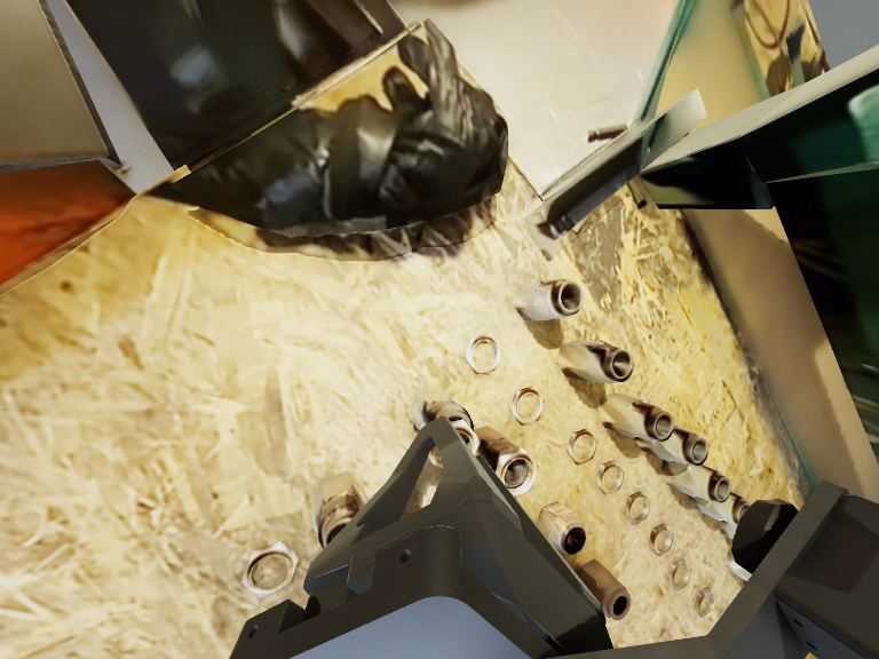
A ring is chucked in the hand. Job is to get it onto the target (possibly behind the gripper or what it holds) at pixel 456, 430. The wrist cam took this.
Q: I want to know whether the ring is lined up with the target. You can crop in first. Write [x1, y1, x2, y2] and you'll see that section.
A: [380, 370, 500, 490]
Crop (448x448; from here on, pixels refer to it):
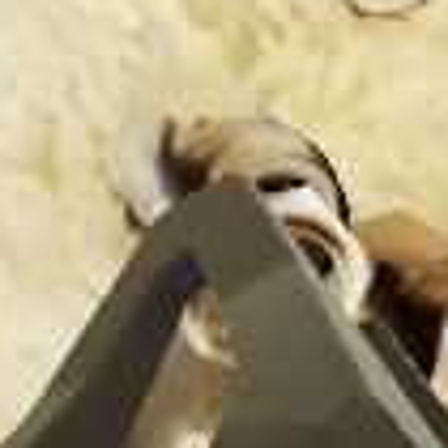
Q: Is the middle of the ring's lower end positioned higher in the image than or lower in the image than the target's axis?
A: Lower
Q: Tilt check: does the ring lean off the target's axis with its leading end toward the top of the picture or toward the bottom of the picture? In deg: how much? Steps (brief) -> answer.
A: Leading end at [266, 277]
10 mm back along its center line: [283, 322]
If it were straight, that would be at [296, 304]
The difference has a component of 17.1 px toward the bottom of the picture
At about 7.69 px/mm, that's 17.1 / 7.69 = 2.2 mm
Its rear end leans asin(2.2 / 10) = 13° that way, so its leading end points toward the top of the picture
So: Up, 13 degrees
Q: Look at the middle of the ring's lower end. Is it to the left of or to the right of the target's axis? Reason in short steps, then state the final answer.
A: Leading end at [266, 277], target at [284, 227]
Gap along the axis ≈ 9.2 mm
Pushed straight on, it lands at [240, 255]
Its miss has a component of 44.3 px to the left
Scale that way ≈ 6.48 px/mm
Offset = 44.3 / 6.48 = 6.8 mm
So: Left
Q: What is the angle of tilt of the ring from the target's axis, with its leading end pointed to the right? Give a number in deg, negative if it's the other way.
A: 10
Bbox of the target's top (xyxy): [216, 154, 350, 299]
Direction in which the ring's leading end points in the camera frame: [-0.19, -0.25, 0.95]
